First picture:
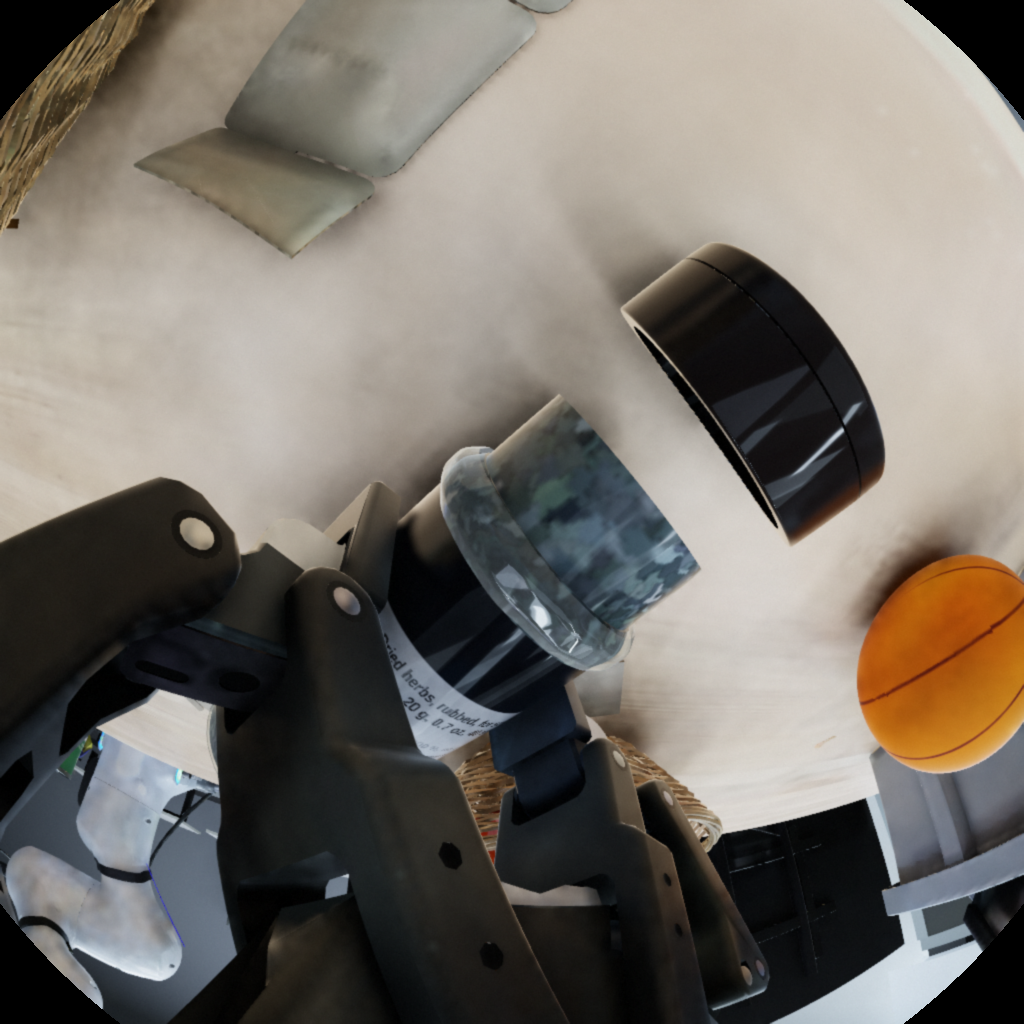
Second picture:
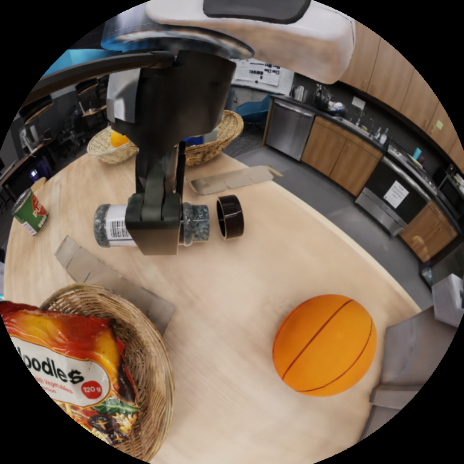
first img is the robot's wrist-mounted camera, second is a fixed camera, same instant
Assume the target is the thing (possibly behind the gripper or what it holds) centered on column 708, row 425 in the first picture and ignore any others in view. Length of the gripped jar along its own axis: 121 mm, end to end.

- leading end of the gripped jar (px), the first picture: (631, 481)
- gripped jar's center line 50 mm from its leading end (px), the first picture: (438, 634)
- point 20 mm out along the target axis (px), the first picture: (619, 490)
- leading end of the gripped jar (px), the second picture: (205, 223)
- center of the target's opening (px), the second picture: (220, 218)
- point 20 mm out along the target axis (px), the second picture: (203, 221)
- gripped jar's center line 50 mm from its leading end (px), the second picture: (160, 224)
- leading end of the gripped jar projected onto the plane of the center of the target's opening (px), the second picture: (220, 220)
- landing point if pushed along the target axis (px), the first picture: (708, 426)

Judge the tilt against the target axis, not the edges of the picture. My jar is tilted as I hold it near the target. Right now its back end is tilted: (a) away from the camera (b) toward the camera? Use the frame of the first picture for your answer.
b

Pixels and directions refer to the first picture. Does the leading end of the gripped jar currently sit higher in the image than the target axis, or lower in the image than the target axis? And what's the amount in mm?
lower, 0.1 mm

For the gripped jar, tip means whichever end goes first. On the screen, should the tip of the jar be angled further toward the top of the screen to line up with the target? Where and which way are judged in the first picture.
No

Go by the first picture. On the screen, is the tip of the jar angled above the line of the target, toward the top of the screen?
Yes

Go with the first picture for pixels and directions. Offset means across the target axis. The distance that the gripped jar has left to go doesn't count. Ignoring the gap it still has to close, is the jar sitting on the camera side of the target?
No

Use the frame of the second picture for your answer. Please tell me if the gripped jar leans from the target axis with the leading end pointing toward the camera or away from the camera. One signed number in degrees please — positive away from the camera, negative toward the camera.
+7
